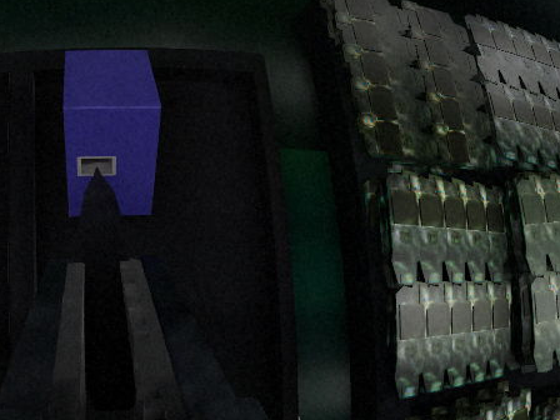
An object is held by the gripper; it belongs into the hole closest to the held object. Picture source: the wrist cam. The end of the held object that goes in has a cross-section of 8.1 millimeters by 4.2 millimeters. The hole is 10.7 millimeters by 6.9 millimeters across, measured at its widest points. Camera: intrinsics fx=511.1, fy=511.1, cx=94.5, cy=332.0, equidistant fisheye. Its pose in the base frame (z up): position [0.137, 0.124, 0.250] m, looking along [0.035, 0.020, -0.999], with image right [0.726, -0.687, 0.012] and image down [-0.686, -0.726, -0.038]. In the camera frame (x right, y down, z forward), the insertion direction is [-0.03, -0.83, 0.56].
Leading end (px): [97, 169]
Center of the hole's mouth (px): [96, 166]
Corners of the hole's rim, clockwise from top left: [80, 158], [112, 158], [112, 173], [81, 174]
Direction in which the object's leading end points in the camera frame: [0.00, -0.53, 0.85]
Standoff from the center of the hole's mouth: 6 mm
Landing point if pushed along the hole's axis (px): [96, 159]
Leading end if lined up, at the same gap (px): [97, 176]

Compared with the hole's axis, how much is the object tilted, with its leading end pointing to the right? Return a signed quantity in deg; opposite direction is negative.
0

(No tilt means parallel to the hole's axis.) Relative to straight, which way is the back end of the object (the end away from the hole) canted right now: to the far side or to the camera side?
Camera side

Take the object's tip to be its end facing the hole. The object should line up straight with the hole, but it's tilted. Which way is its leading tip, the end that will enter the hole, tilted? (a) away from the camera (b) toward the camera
a

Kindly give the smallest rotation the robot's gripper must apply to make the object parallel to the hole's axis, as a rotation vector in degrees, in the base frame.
[19, -16, 1]

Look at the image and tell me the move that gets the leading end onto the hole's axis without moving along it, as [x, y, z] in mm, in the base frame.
[-1.0, -1.1, -2.4]

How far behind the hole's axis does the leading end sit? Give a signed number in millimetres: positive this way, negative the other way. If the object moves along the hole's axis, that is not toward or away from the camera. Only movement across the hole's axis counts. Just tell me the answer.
-3

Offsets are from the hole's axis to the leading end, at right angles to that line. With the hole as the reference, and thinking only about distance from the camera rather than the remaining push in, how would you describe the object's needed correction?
Further from the camera
